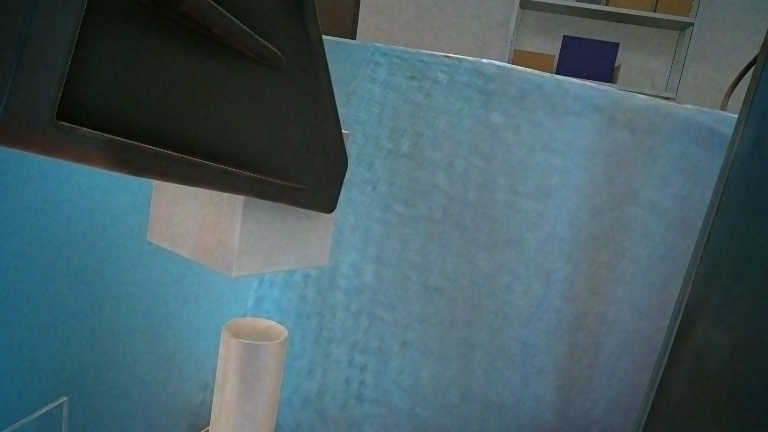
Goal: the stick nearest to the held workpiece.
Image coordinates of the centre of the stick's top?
(255, 329)
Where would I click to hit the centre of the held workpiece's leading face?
(238, 253)
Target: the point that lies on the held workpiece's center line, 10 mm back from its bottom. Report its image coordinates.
(245, 209)
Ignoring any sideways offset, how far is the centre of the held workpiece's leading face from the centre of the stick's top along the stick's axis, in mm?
18 mm
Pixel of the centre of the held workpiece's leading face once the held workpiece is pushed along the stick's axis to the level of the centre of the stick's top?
(228, 330)
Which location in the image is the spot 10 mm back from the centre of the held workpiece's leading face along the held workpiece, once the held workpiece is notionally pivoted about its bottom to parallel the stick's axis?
(244, 209)
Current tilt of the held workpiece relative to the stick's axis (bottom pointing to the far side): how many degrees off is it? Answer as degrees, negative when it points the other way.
-1
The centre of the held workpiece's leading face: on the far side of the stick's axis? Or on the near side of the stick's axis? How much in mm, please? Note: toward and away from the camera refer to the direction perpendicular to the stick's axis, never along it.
Near side, 3 mm
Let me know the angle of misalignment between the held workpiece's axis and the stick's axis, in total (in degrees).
2°
